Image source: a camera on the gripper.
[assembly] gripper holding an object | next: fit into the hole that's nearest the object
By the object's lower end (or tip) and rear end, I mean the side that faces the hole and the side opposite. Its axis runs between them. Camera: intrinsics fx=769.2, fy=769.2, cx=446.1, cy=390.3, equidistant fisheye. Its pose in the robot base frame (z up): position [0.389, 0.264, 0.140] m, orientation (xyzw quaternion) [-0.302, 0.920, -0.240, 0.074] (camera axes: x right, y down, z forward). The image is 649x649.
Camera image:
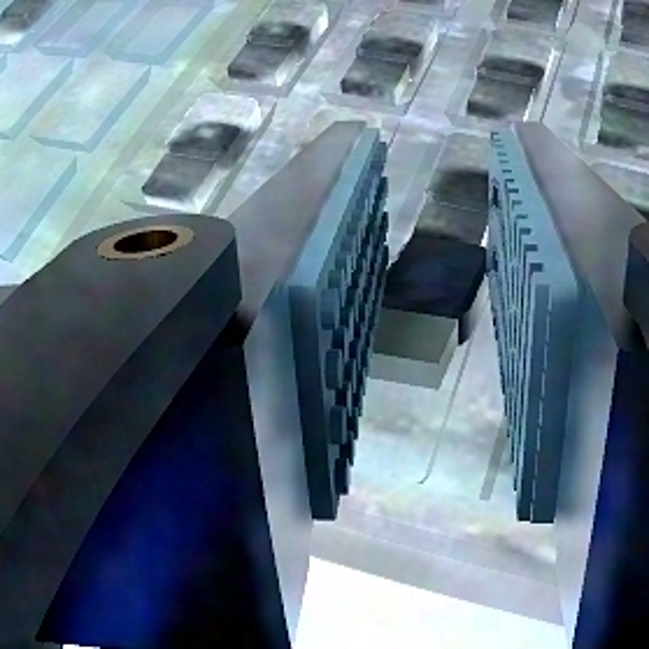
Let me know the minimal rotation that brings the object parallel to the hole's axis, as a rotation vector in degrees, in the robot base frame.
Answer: [-16, -12, 0]

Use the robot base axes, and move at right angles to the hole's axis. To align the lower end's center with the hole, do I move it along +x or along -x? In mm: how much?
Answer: 2 mm +x

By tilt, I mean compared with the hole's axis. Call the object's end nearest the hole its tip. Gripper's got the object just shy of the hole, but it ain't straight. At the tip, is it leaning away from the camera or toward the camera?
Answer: Toward

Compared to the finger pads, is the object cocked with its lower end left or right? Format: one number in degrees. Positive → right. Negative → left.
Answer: +1

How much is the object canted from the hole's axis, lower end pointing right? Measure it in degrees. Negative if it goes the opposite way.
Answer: -1

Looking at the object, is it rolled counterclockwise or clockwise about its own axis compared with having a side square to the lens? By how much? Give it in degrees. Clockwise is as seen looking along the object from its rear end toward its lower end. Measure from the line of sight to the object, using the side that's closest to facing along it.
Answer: 17° clockwise

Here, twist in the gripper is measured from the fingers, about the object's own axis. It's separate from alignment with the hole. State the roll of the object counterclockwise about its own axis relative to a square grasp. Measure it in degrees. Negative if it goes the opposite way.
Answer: -15

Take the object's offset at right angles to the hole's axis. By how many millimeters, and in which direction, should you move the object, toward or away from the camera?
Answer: 2 mm toward the camera

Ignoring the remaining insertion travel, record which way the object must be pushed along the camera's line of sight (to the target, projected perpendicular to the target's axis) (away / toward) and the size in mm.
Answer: Toward, 2 mm
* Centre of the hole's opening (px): (398, 368)
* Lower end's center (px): (425, 327)
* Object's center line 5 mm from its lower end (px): (425, 299)
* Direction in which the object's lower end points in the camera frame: [0.00, 0.75, 0.66]
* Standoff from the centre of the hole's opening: 8 mm
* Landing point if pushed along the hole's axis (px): (426, 355)
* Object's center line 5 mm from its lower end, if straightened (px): (425, 308)
